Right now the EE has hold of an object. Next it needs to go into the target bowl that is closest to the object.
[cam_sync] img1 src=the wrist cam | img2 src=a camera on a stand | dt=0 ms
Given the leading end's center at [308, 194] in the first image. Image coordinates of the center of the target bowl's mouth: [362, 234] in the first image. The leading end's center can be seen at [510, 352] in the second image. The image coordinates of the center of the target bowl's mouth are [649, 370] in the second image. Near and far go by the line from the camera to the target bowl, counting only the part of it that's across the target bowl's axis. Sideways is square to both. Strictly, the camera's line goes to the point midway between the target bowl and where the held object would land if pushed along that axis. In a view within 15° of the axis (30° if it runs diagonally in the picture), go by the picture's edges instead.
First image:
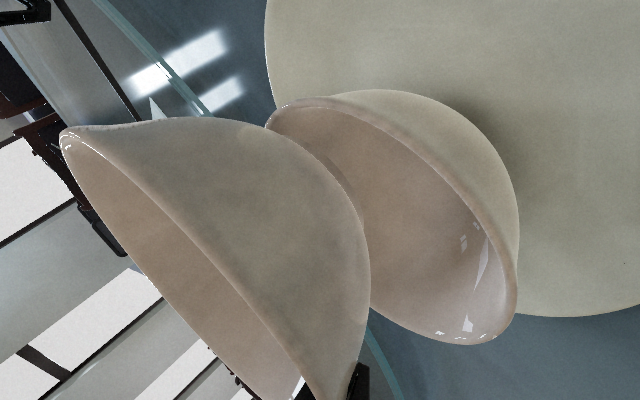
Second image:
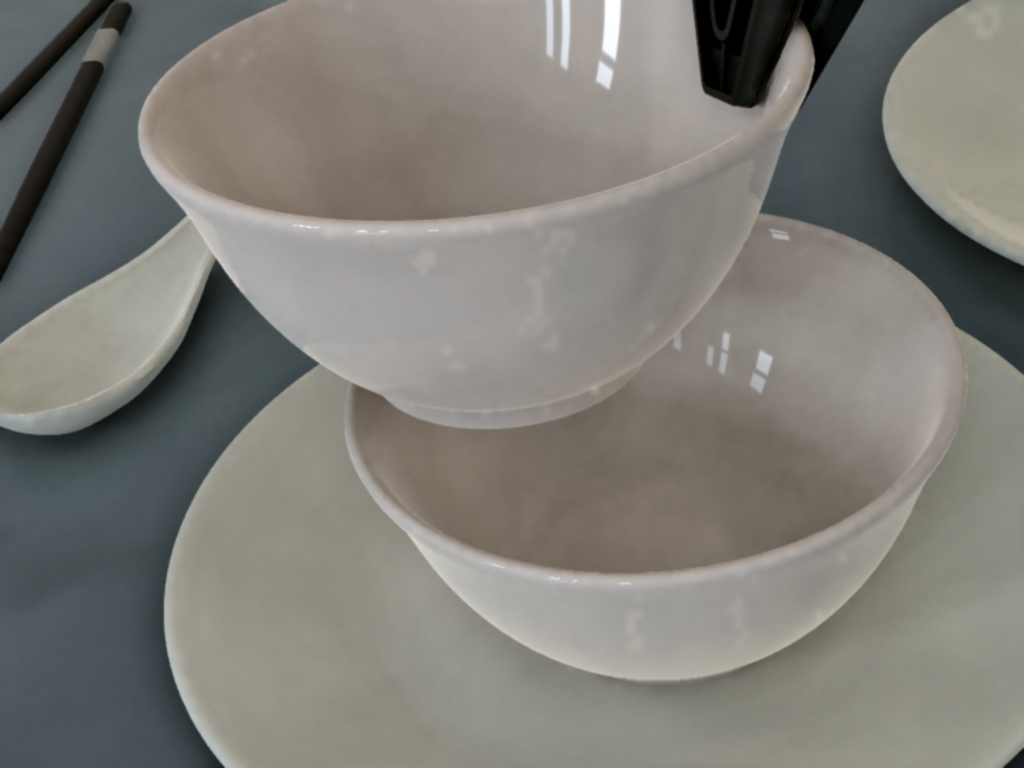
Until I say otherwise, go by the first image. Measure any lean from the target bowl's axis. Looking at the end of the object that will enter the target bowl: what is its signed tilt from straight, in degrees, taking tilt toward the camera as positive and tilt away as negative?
-5°
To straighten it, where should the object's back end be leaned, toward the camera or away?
It should be leaned away from the camera.
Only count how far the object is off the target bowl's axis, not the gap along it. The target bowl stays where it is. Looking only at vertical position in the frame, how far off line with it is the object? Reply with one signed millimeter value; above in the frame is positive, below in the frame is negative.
+24.7 mm
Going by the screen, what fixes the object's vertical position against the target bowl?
Bring it lower
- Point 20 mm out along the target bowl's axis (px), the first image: [327, 270]
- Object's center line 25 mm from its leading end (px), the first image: [260, 236]
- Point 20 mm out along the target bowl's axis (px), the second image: [639, 278]
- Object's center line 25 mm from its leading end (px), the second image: [493, 229]
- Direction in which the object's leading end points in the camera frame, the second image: [0.11, 0.84, 0.53]
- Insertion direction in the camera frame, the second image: [0.13, 0.79, 0.59]
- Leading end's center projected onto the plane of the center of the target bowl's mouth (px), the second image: [513, 375]
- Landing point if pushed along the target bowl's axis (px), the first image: [318, 186]
